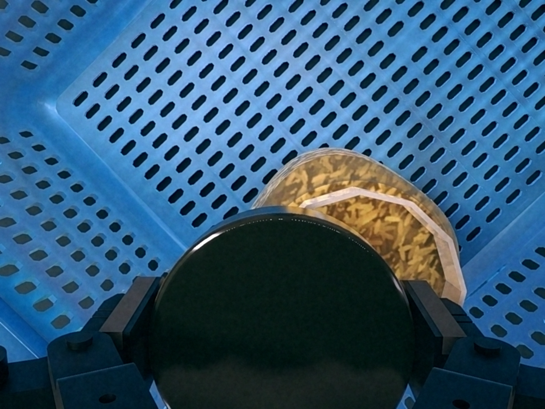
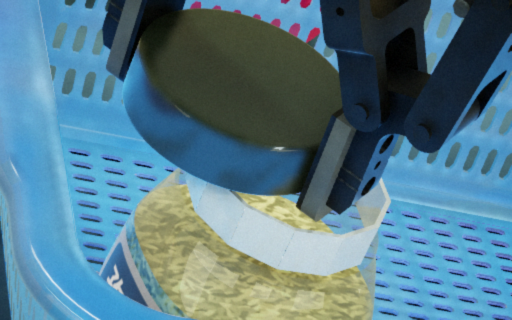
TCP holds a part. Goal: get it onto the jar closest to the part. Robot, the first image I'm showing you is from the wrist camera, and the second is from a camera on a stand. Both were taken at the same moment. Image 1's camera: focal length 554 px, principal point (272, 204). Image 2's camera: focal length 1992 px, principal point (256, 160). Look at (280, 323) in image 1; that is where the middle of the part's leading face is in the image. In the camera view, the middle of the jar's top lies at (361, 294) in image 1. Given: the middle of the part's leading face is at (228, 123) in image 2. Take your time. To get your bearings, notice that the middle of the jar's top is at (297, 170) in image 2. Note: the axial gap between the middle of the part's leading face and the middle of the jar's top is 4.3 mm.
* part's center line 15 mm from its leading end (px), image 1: (281, 343)
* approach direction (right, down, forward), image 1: [0.01, -0.09, 1.00]
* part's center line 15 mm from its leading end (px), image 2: (246, 82)
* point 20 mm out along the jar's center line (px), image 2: (322, 116)
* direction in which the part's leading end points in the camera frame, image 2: [-0.34, 0.76, 0.55]
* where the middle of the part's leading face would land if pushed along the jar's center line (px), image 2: (223, 135)
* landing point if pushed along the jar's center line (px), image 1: (280, 318)
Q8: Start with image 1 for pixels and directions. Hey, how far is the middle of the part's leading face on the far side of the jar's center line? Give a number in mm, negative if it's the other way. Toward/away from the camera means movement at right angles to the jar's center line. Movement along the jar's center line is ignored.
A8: 0.6
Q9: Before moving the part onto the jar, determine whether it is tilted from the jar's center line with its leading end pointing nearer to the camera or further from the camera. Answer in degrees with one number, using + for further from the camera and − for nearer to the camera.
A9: -1
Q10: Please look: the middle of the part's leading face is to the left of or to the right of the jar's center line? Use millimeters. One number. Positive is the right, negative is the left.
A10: -23.3
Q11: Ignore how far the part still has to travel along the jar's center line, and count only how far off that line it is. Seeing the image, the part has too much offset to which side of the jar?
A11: The left
